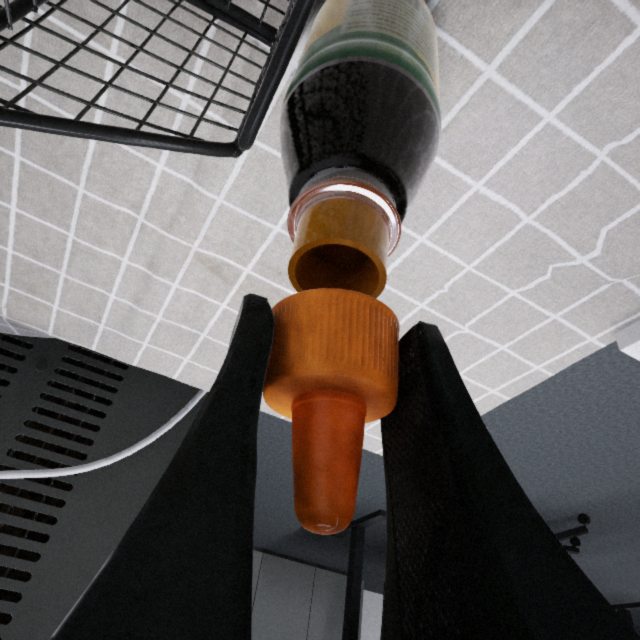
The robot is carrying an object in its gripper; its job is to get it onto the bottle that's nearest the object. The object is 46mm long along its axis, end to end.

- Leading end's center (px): (332, 326)
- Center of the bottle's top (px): (336, 276)
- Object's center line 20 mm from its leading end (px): (328, 404)
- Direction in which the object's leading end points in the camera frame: [0.06, -0.84, 0.54]
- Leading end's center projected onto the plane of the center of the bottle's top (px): (338, 286)
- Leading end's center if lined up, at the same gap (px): (330, 317)
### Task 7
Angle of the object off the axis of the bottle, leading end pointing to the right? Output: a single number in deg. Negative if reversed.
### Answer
-4
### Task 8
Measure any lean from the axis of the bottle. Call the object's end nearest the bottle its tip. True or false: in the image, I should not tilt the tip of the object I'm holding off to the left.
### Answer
True
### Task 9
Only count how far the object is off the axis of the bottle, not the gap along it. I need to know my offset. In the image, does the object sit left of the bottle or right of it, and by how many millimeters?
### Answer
Right of it, 0.9 mm
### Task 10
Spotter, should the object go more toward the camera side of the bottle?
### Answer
Yes
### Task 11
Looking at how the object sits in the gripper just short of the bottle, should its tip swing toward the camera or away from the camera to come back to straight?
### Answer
Its tip should swing 7° away from the camera.
